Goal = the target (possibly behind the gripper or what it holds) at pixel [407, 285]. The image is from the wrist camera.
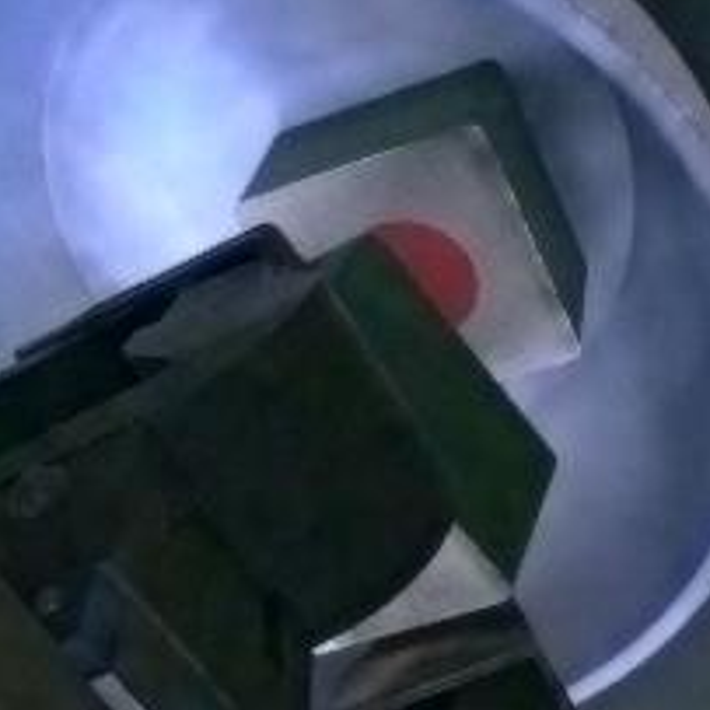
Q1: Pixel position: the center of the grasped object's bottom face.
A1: (362, 395)

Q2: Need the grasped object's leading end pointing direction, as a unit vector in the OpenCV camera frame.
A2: [0.30, -0.60, 0.75]

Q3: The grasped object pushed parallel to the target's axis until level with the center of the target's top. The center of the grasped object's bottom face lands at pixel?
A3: (390, 307)

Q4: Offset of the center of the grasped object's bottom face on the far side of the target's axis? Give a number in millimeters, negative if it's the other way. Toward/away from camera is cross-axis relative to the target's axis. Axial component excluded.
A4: +4.1

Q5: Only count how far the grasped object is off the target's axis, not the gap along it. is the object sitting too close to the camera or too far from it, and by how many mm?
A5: too far from the camera, 4.1 mm

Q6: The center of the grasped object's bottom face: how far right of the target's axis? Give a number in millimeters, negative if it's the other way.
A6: -1.2

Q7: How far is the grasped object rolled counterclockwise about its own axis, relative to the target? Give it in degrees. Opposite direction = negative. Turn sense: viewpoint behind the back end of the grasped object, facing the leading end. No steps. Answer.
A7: +13

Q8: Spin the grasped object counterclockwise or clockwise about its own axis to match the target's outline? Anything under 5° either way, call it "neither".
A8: Clockwise

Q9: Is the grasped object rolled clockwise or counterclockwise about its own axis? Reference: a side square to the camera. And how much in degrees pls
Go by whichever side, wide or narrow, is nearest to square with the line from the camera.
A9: 30° clockwise

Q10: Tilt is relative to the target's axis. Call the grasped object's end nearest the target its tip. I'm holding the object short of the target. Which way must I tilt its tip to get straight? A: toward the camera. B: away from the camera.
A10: B

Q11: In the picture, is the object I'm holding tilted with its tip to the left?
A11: No

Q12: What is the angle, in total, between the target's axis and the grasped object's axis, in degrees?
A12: 11
